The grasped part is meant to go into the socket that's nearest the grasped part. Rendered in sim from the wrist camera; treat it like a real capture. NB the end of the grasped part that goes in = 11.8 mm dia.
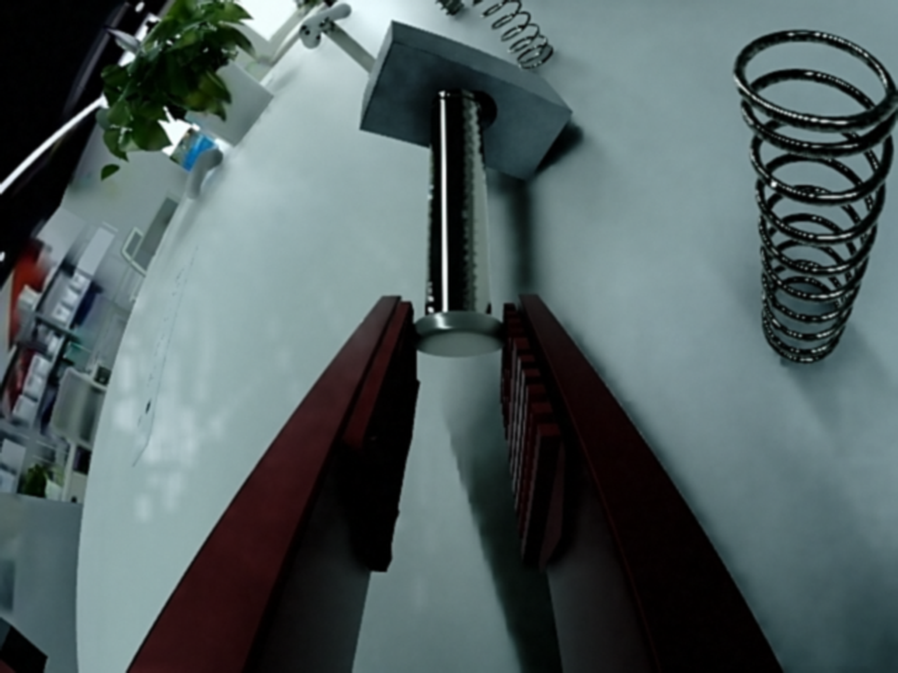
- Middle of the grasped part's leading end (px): [456, 106]
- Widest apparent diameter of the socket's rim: 49 px
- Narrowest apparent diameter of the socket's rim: 42 px
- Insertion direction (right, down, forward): [-0.12, -0.81, 0.57]
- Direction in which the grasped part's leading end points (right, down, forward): [0.00, -0.95, 0.30]
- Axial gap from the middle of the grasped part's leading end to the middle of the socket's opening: 2.5 mm
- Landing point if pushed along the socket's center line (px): [454, 102]
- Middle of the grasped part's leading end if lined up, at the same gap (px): [474, 116]
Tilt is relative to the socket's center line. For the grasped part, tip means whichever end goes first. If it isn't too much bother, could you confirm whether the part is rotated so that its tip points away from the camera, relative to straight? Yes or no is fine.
No
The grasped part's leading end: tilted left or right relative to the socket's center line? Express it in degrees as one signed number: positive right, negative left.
12
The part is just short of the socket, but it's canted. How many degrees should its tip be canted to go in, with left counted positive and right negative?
+12°
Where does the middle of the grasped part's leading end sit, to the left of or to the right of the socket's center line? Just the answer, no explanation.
Left
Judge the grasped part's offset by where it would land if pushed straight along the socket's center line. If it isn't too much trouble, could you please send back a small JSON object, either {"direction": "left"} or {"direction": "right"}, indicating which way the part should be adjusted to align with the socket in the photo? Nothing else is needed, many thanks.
{"direction": "right"}
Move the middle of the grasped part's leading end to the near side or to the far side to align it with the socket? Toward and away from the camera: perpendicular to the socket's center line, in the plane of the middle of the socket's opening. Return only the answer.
Far side
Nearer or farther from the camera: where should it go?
farther
